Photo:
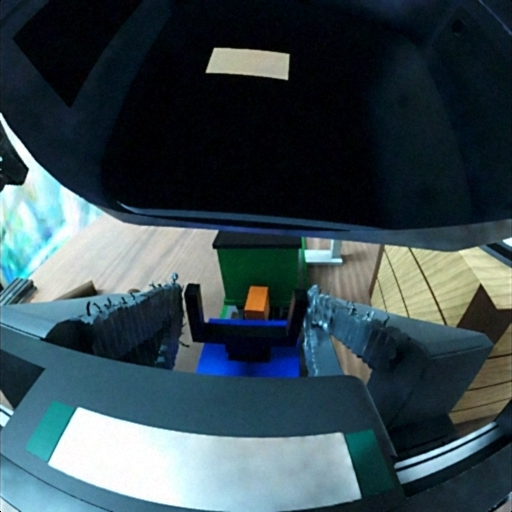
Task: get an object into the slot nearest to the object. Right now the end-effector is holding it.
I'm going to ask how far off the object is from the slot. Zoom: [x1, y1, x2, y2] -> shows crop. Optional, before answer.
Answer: [190, 270, 310, 390]
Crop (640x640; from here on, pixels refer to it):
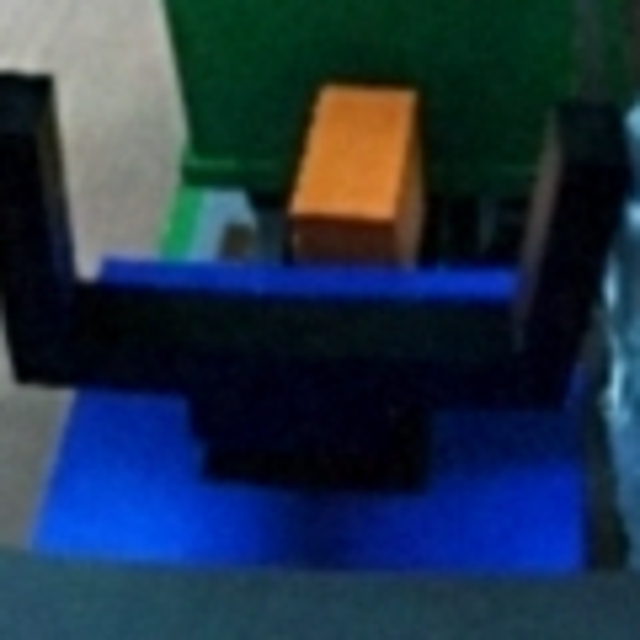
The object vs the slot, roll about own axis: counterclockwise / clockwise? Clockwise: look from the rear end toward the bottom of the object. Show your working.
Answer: Across its bottom, its midline runs from (195, 419) to (382, 429)
Matched to the slot, that would run from (196, 412) to (382, 436)
So it's rolled about 5° counterclockwise
Answer: counterclockwise
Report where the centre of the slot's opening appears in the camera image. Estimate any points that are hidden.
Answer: (317, 444)
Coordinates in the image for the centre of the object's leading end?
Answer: (288, 425)
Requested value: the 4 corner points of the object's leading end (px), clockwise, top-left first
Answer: (198, 392), (382, 400), (382, 457), (192, 448)
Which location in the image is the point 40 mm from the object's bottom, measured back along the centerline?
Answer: (300, 145)
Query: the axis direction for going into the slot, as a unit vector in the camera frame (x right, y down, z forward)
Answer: [0.07, 0.83, 0.55]
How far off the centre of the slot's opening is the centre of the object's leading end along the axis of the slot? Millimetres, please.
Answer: 3.9 mm
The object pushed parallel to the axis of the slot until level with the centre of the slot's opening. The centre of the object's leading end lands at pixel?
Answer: (292, 445)
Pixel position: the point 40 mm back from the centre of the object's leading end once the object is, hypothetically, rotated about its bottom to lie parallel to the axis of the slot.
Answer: (238, 148)
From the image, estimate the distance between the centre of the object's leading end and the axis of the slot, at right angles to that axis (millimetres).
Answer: 2.6 mm
